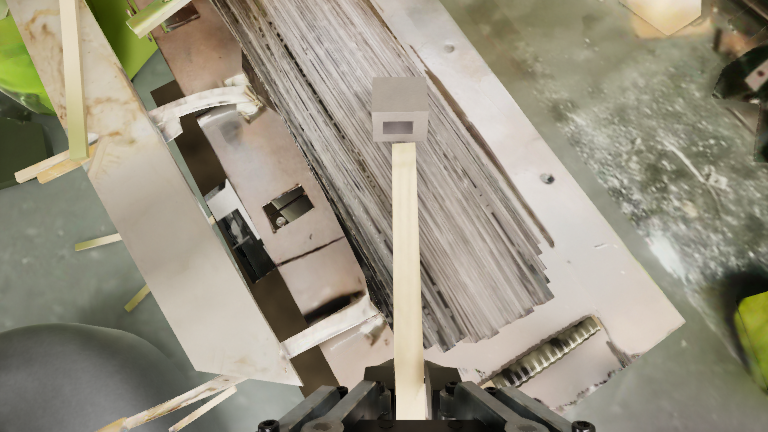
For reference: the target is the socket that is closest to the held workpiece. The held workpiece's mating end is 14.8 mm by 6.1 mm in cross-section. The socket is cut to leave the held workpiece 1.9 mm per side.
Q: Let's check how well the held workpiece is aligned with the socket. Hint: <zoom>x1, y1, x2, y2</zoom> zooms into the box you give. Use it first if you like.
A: <zoom>330, 90, 470, 230</zoom>
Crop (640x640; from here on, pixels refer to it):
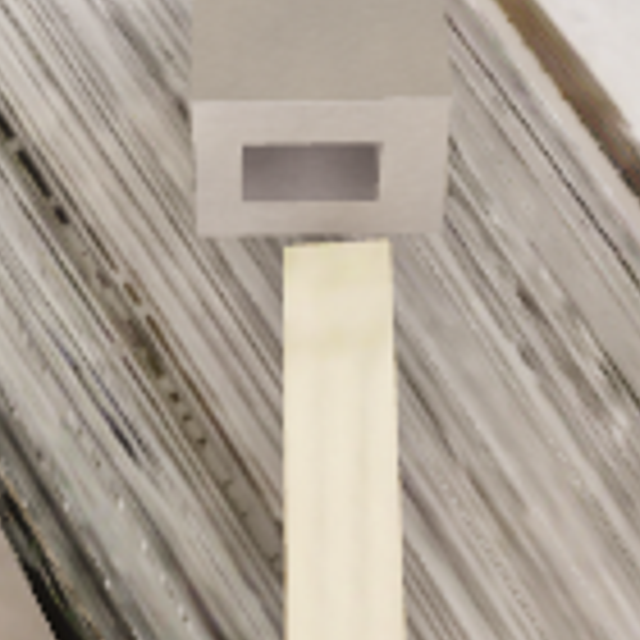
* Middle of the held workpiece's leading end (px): (337, 255)
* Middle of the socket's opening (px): (310, 172)
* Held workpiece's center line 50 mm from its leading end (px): (342, 587)
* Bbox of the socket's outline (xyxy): [239, 142, 382, 202]
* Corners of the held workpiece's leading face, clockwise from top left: (281, 246), (389, 238), (392, 263), (286, 271)
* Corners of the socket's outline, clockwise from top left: (239, 144), (382, 142), (379, 200), (240, 202)
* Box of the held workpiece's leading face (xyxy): [281, 238, 392, 271]
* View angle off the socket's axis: 41°
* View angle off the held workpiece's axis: 56°
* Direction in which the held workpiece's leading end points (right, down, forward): [0.00, -0.90, 0.43]
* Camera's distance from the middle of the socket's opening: 27.3 cm
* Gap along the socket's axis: 2.9 mm
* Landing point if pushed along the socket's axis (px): (336, 240)
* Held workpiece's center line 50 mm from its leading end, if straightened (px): (347, 541)
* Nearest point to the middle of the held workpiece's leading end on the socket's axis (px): (310, 187)
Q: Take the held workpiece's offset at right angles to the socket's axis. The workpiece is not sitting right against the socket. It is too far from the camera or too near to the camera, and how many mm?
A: Too far from the camera, by 12.2 mm.
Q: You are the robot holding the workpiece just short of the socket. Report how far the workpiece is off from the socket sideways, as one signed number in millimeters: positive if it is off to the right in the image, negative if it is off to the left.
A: +3.3 mm
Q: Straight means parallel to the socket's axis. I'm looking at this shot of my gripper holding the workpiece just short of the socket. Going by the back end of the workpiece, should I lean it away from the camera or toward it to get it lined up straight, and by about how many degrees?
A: Toward the camera, 12°
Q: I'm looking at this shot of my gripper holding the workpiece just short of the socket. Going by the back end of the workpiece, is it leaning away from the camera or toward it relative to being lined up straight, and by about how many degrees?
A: Away from the camera, 12°
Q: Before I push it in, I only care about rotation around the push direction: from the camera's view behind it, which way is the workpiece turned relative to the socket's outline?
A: Counterclockwise
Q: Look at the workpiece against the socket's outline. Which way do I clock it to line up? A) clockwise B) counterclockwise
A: A
